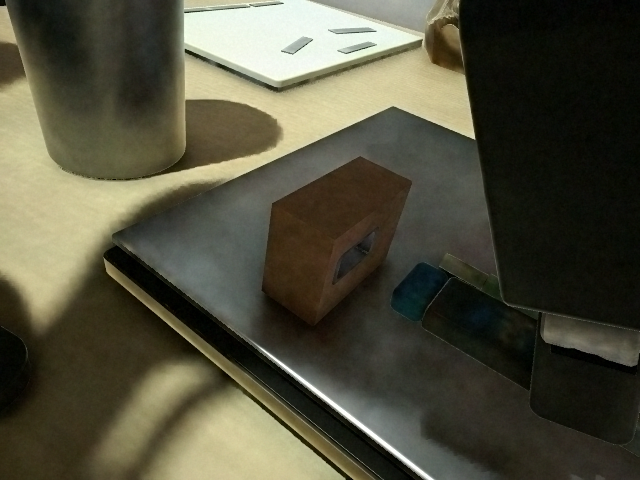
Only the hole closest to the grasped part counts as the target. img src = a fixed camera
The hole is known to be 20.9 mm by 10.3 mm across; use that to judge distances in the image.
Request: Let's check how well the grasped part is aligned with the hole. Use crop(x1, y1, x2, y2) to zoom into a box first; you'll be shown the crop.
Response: crop(280, 140, 580, 440)
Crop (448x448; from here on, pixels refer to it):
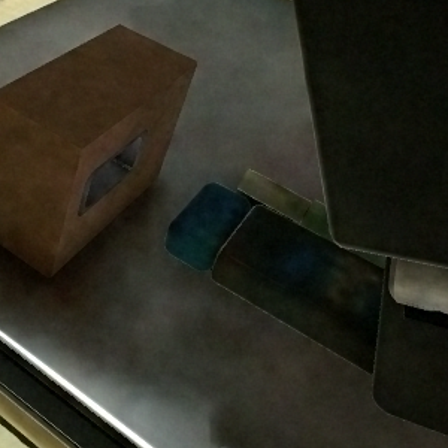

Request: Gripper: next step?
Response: Twist the grasped part 4 degrees clockwise, as seen from its rear end. Then slide it straight in.
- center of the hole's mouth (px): (114, 171)
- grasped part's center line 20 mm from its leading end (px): (272, 261)
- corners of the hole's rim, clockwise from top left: (93, 174), (143, 134), (132, 168), (83, 211)
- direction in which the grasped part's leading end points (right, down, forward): [-0.79, -0.45, 0.41]
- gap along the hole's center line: 1.8 cm
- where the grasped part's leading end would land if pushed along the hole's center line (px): (114, 171)
